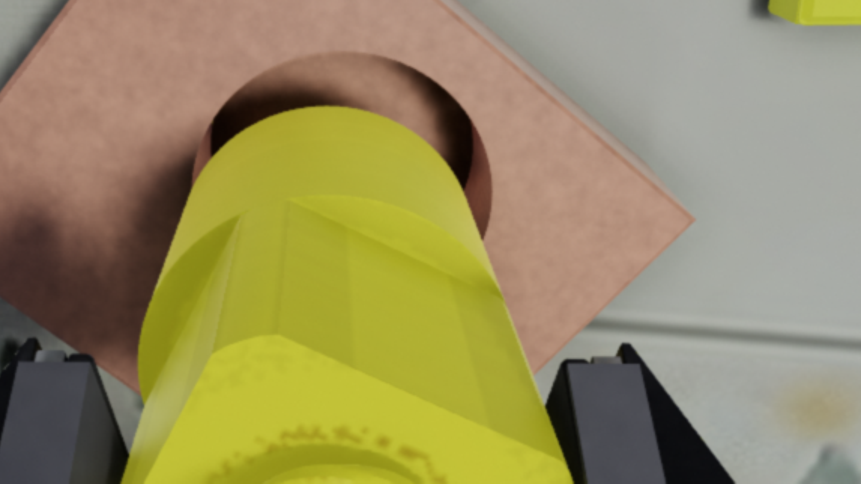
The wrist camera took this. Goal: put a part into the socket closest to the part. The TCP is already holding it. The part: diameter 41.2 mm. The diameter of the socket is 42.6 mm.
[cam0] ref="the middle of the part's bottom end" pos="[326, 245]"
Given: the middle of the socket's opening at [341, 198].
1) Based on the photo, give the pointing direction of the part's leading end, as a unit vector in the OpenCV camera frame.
[0.00, -0.32, 0.95]
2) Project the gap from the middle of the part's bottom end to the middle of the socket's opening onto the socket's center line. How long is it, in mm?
2.8 mm
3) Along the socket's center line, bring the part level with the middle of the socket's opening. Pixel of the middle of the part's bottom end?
[327, 238]
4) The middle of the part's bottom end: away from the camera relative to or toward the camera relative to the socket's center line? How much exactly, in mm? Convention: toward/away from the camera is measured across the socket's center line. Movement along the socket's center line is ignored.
Away, 6.1 mm
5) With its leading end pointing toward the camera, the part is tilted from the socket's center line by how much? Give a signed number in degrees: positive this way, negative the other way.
0
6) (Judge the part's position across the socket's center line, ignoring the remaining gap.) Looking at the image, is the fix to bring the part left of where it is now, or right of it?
The fix is to bring it right.
